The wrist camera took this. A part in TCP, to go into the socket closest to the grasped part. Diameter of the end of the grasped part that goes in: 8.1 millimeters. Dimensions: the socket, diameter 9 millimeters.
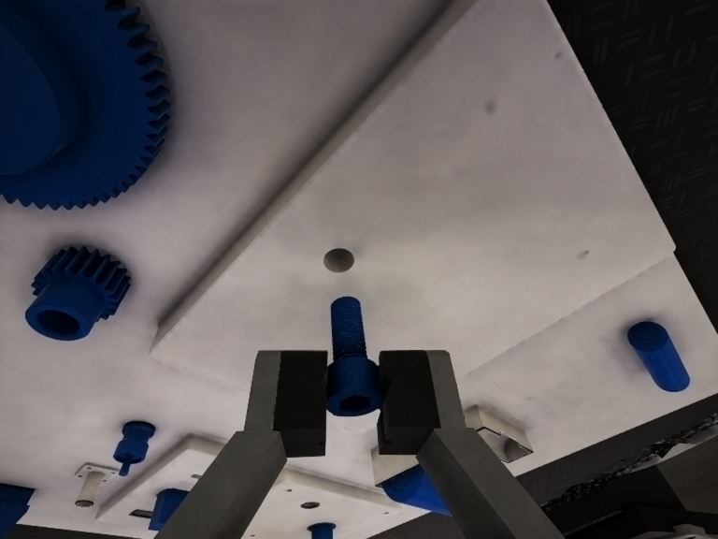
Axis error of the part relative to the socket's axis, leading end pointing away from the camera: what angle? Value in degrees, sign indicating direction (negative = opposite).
-3

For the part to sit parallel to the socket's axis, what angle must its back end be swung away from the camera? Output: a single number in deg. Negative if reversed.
-3

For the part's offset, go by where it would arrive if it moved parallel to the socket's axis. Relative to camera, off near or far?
Far

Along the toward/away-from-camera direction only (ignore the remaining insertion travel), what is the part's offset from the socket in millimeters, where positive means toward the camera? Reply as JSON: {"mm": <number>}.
{"mm": -3.2}

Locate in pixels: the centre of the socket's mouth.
(338, 261)

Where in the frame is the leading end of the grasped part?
(345, 305)

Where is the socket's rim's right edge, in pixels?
(354, 259)

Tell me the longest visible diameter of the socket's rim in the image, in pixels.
30

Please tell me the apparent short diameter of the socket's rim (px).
24

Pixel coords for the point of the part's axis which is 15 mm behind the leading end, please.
(349, 352)

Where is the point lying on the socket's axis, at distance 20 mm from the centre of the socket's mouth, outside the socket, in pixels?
(343, 310)

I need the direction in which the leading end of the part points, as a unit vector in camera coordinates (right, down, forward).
[-0.10, -0.68, 0.72]

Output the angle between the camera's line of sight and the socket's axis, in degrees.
39

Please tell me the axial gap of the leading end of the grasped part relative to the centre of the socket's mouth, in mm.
15.4

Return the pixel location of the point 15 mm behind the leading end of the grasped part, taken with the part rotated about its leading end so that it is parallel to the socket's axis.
(349, 350)

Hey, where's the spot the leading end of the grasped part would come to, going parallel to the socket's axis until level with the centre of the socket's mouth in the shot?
(341, 269)
